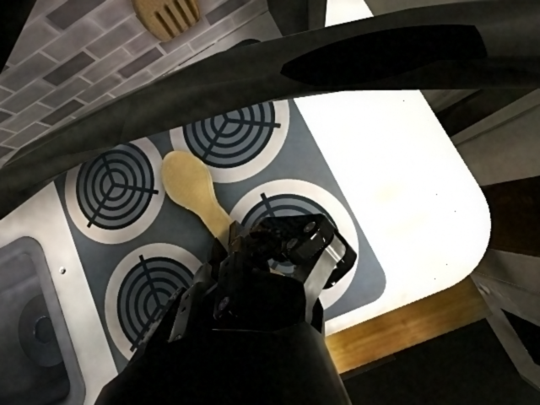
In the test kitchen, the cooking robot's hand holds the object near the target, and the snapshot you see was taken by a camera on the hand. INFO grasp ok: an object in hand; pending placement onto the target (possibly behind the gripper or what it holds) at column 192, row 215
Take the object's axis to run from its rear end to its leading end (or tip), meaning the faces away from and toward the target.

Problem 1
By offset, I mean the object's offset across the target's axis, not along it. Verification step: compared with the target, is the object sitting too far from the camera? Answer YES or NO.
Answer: NO
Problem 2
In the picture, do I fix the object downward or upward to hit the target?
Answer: Fix it upward in the picture.
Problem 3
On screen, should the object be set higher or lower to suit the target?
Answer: higher
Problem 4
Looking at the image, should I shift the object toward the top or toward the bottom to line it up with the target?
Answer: Shift it toward the top of the image.
